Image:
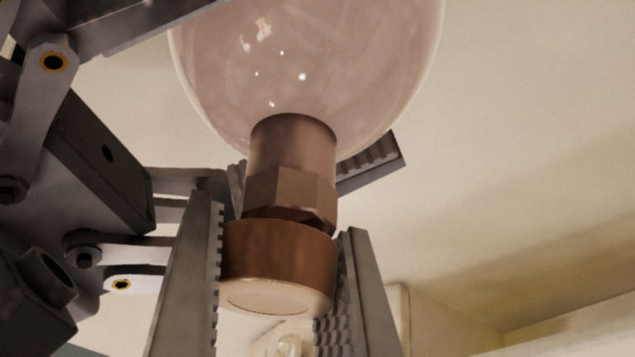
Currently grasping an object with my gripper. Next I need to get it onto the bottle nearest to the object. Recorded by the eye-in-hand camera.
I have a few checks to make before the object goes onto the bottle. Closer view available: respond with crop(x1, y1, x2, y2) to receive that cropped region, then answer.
crop(170, 127, 400, 357)
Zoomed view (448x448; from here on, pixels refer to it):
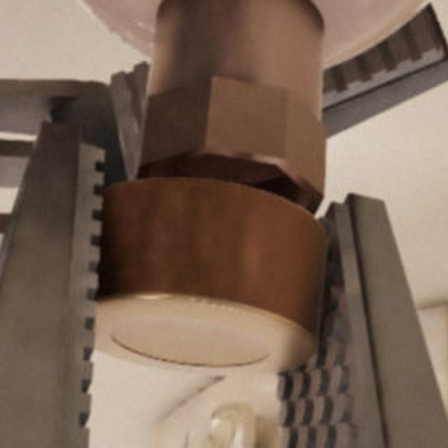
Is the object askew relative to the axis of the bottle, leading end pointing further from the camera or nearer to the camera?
Nearer
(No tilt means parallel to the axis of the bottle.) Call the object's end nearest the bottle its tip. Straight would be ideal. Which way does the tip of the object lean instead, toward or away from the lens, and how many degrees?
Toward the lens, 9°
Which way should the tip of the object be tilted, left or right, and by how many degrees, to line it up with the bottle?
Left, 2 degrees
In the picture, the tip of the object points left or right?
right
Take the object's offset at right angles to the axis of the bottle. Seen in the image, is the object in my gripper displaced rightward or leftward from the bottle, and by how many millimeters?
Leftward, 1.9 mm
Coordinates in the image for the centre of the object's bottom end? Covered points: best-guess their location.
(205, 224)
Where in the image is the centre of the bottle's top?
(224, 201)
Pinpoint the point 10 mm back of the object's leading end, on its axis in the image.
(195, 305)
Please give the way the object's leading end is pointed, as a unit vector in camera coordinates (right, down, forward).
[0.10, -0.89, 0.44]
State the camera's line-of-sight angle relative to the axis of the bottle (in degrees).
59
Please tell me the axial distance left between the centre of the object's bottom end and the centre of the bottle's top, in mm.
3.4
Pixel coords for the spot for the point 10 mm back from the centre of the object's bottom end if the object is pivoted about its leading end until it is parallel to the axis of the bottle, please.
(198, 300)
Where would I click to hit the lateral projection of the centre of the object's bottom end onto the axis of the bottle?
(222, 225)
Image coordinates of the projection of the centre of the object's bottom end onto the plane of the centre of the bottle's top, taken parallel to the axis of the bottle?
(208, 200)
